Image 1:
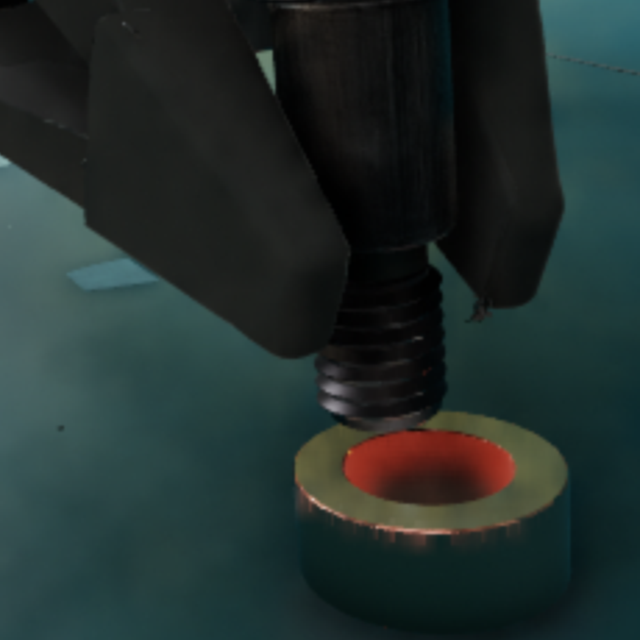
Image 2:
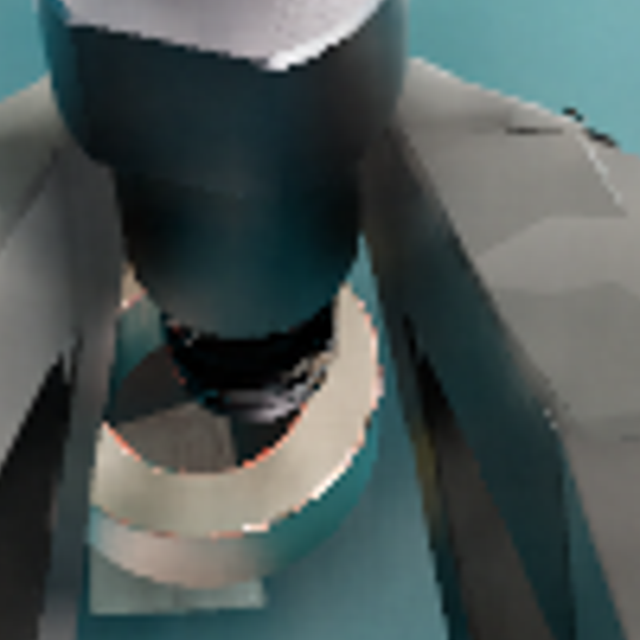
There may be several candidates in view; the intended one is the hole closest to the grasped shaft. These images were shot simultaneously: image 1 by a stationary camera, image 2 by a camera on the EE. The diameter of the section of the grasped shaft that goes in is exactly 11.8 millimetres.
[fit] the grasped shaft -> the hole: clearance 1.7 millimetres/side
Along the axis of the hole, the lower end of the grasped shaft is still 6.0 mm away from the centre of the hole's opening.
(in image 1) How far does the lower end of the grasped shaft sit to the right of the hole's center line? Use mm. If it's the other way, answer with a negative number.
-4
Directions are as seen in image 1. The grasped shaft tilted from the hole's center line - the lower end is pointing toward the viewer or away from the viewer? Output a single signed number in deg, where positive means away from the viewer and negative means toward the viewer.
0
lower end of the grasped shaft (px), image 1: (379, 409)
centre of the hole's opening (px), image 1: (427, 465)
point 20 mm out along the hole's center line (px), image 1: (419, 264)
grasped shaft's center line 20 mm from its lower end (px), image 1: (366, 204)
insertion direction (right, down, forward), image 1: [0.11, 0.96, 0.26]
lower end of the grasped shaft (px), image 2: (254, 352)
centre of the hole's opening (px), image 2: (203, 371)
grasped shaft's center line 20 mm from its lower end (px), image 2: (244, 221)
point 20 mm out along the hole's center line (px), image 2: (185, 245)
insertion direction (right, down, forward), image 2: [-0.03, 0.53, 0.84]
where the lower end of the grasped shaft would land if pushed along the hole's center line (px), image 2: (258, 387)
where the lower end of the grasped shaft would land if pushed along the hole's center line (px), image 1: (382, 467)
